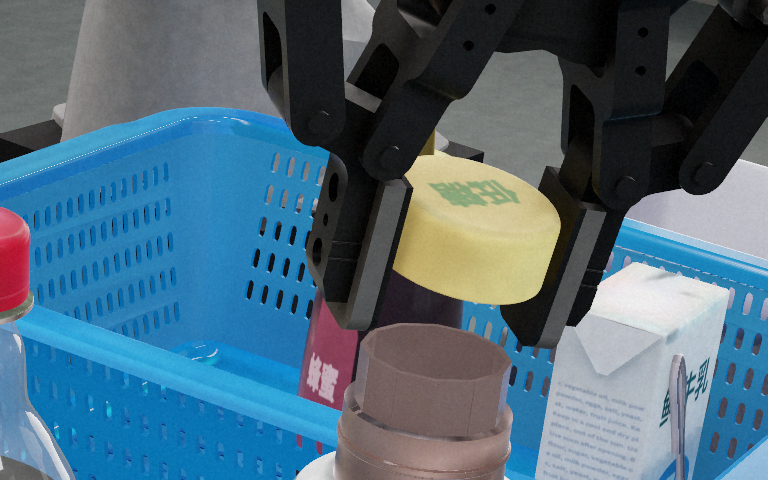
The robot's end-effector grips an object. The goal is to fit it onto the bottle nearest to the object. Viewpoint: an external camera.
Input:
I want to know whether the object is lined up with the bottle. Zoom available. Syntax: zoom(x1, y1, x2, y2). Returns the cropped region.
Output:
zoom(330, 160, 620, 450)
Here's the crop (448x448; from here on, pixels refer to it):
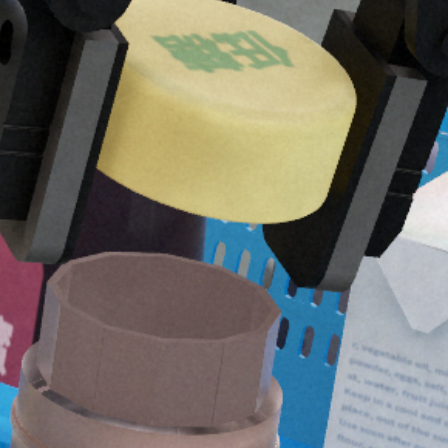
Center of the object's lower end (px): (194, 153)
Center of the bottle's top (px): (164, 296)
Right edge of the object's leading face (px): (326, 192)
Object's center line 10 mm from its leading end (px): (214, 94)
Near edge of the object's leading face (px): (184, 212)
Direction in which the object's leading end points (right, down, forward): [-0.27, 0.87, 0.41]
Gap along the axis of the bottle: 2.19 cm
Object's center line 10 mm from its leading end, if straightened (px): (203, 89)
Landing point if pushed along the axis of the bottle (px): (174, 291)
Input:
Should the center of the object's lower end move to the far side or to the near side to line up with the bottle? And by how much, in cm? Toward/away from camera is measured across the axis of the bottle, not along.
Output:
0.25 cm to the near side
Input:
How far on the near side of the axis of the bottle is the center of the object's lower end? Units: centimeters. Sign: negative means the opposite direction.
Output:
-0.25
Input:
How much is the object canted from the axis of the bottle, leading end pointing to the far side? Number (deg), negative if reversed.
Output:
5
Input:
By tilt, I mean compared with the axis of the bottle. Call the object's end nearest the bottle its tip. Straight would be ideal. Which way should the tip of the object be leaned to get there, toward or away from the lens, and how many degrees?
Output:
Toward the lens, 5°
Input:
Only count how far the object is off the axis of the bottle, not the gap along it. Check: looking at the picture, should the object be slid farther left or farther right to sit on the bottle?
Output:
Farther left
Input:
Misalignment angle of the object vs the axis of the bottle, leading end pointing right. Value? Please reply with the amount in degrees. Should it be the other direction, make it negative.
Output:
-9
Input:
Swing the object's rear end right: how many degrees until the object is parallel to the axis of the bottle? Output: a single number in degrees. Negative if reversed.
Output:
-9
